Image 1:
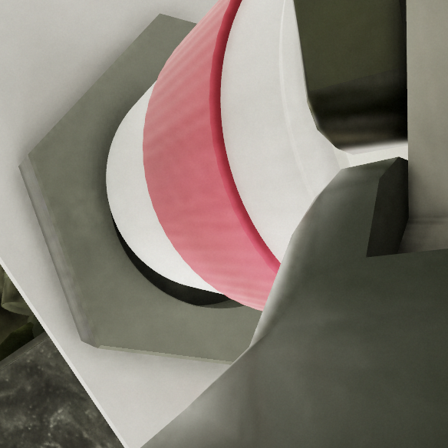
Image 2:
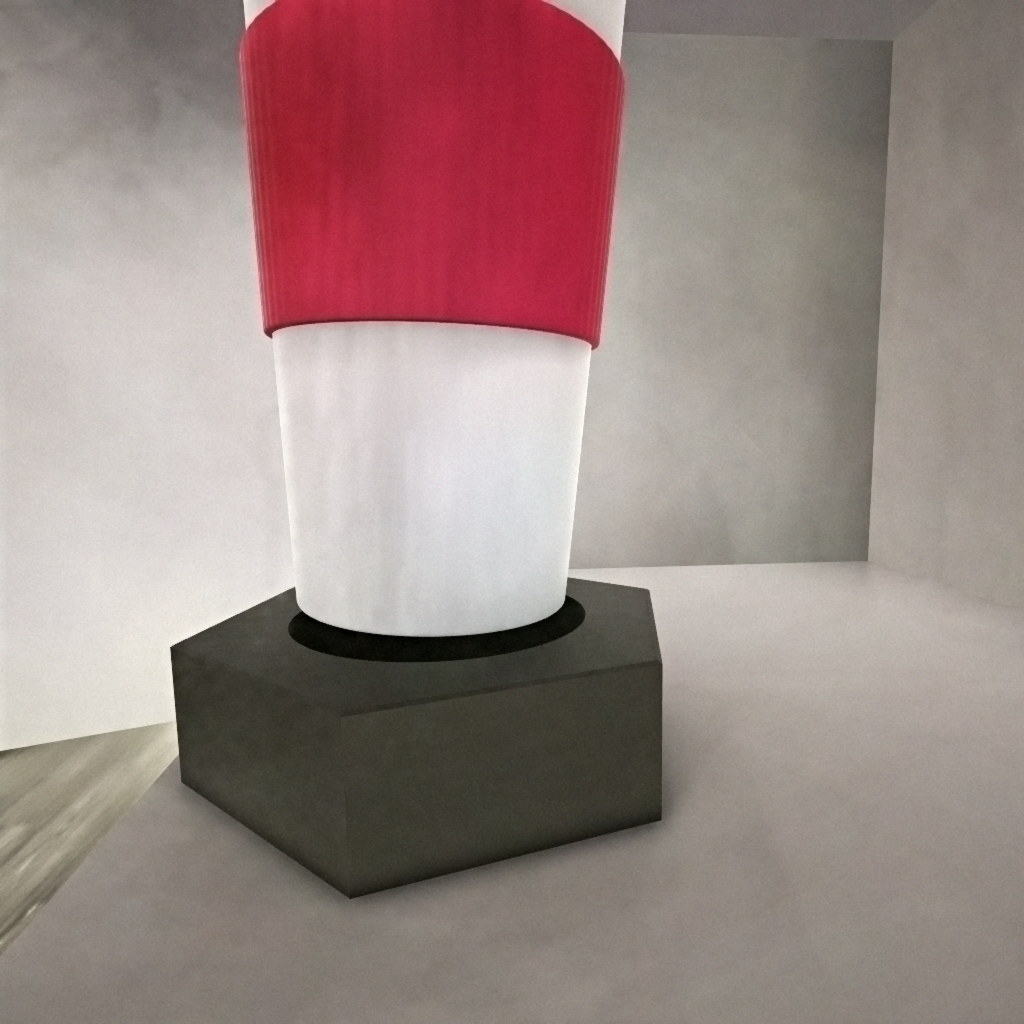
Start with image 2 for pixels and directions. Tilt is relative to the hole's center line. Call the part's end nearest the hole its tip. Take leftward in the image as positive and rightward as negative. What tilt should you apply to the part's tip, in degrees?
-2°
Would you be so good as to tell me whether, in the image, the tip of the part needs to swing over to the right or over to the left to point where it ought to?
It needs to swing 2° over to the right.
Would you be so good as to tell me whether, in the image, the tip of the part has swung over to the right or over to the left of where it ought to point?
It has swung 2° over to the left.
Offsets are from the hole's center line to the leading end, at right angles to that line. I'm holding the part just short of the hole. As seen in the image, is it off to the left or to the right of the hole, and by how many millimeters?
To the left, 1.4 mm
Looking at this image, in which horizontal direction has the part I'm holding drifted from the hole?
To the left.
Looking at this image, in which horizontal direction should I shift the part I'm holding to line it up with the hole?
To the right.
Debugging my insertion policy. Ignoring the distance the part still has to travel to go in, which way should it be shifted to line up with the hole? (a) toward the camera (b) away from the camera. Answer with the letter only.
a
